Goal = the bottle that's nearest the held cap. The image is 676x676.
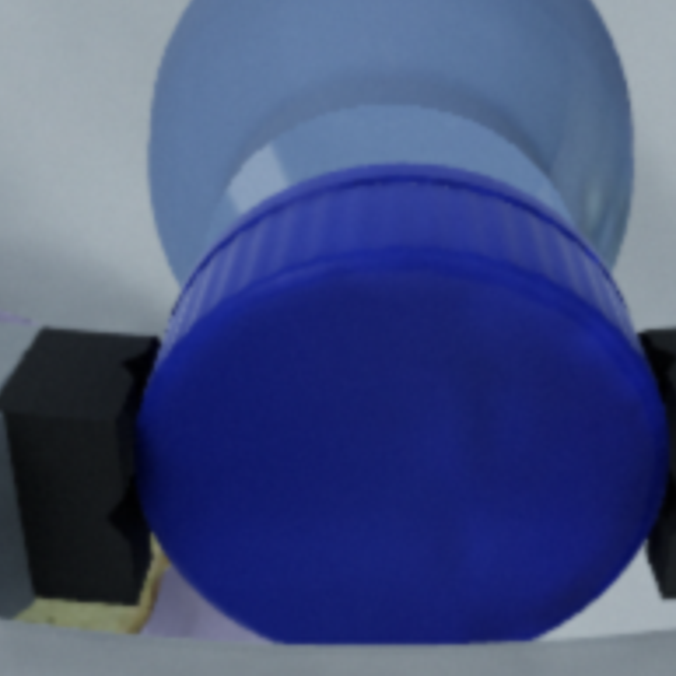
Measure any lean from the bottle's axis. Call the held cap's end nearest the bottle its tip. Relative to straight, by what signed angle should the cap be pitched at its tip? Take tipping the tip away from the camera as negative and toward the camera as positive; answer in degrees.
-5°
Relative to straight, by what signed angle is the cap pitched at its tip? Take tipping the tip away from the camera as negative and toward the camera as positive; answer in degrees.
+5°
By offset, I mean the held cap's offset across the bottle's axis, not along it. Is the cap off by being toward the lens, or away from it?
Away from the lens, 6.7 mm.
